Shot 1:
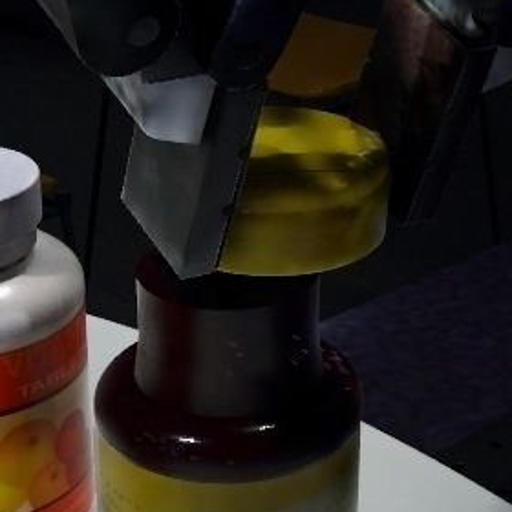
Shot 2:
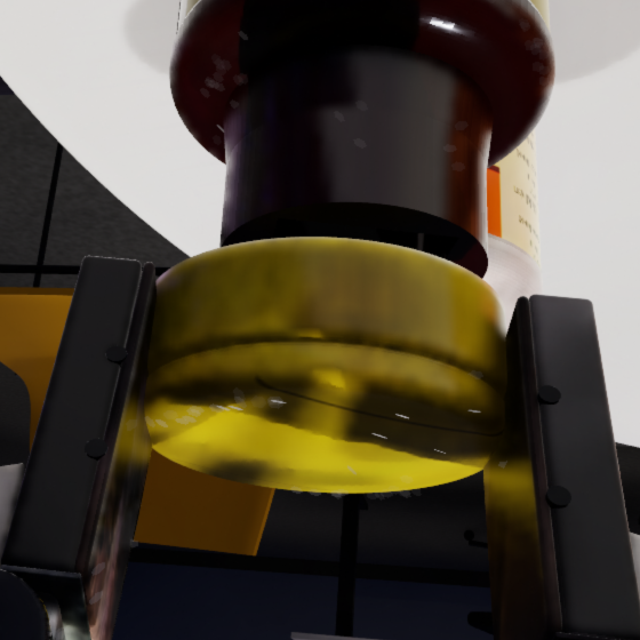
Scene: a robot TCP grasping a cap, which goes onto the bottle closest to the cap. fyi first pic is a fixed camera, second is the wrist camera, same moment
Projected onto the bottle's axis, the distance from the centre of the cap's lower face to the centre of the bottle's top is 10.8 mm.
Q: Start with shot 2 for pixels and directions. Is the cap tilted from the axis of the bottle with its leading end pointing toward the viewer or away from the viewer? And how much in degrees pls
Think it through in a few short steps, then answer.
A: Leading end at [322, 319]
10 mm back along its center line: [318, 403]
If it were straight, that would be at [318, 403]
The difference has a component of 0.5 px toward the viewer
At about 2.88 px/mm, that's 0.5 / 2.88 = 0.2 mm
Its back end leans asin(0.2 / 10) = 1° that way, so its leading end points away from the viewer
=> Away, 1°
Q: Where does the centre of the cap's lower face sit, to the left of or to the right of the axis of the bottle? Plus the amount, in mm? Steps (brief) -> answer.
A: Leading end at [322, 319], bottle at [350, 265]
Gap along the axis ≈ 10.8 mm
Pushed straight on, it lands at [325, 234]
Its miss has a component of 26.4 px to the left
Scale that way ≈ 8.39 px/mm
Offset = 26.4 / 8.39 = 3.1 mm
=> Left, 3.1 mm
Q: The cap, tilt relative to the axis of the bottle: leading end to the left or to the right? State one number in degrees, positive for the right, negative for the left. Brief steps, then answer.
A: Leading end at [322, 319]
10 mm back along its center line: [318, 403]
If it were straight, that would be at [318, 403]
The difference has a component of 0.5 px to the right
At about 9.2 px/mm, that's 0.5 / 9.2 = 0.1 mm
Its back end leans asin(0.1 / 10) = 1° that way, so its leading end points to the left
=> -1
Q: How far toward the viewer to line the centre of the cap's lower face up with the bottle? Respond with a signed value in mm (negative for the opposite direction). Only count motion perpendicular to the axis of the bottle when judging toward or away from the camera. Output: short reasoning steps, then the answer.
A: Shot 2: leading end at [322, 319], bottle at [350, 265]
Shot 1: leading end at [270, 224], bottle at [228, 268]
Let g be the gap along the axis, d the offset away from shot 2's camera, and s the offset to the right in shot 2
s ≈ -3.1 mm
In shot 2 it looks 6.2 mm out along the axis: 0.9 g + 0.43 d + 0.01 s = 6.2
In shot 1 it looks 7.3 mm across the axis (right is positive): -0.57 d - 0.82 s = 7.3
Solving: g = 10.9 mm, d = -8.3 mm
=> -8.3
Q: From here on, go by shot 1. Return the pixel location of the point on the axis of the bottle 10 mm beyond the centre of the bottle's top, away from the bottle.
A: [227, 217]
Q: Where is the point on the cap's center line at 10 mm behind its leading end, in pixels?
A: [270, 170]
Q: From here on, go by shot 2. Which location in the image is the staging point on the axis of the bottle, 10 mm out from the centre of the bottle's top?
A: [348, 341]
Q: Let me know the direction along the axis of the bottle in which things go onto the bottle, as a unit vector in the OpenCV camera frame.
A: [0.09, -0.92, 0.39]
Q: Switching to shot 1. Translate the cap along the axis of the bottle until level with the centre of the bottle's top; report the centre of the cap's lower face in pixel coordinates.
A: [270, 280]
